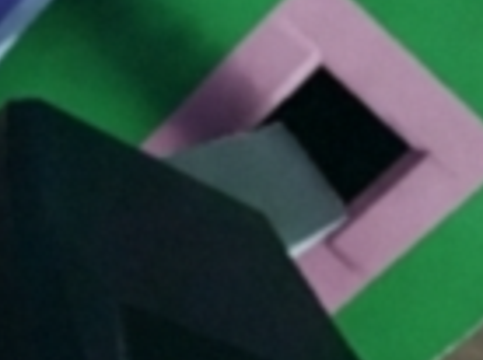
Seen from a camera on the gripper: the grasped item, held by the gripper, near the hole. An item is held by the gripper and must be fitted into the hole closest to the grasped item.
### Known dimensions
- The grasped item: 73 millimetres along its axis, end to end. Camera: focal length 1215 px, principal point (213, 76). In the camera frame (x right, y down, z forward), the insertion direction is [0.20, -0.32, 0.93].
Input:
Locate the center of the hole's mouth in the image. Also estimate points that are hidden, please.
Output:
(322, 150)

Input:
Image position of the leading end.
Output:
(287, 194)

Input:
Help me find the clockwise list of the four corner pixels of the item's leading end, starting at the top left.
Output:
(225, 183), (294, 128), (351, 206), (280, 259)

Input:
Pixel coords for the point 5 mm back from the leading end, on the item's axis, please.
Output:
(267, 203)

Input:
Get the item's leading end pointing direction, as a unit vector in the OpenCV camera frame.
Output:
[0.39, -0.06, 0.92]

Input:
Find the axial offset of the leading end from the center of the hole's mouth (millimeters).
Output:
1.7

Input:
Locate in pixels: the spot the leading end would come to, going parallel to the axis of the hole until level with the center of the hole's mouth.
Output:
(289, 186)

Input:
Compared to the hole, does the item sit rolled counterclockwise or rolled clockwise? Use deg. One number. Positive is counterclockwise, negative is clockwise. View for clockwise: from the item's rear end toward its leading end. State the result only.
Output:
-5.0

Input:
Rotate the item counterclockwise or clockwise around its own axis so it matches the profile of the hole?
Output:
Counterclockwise

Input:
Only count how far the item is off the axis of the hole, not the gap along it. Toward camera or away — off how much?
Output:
4.4 mm away from the camera.

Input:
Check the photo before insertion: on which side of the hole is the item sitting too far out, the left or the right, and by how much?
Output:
The left, 1.8 mm

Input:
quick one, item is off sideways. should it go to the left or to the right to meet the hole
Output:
to the right

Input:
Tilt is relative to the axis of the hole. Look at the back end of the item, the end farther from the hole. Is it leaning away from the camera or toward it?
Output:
Toward it

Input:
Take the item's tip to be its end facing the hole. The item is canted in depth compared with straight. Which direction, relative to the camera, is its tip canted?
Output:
Away from the camera
